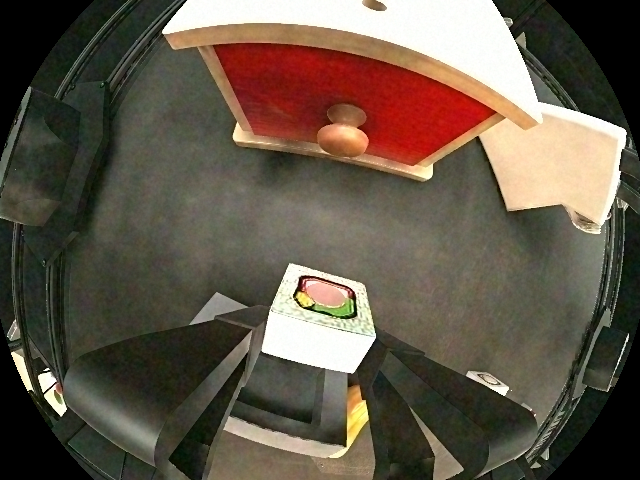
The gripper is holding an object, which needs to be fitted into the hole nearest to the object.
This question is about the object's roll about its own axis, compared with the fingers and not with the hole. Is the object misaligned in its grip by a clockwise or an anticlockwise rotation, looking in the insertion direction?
Clockwise
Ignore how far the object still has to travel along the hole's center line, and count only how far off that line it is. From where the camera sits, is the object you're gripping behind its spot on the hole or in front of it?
Behind
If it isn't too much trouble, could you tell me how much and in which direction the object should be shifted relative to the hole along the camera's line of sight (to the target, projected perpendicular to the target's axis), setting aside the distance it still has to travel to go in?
9 mm toward the camera
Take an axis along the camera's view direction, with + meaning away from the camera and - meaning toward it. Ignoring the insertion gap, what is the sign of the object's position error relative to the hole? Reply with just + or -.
+
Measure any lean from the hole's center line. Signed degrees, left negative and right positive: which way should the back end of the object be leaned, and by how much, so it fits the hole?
+6°
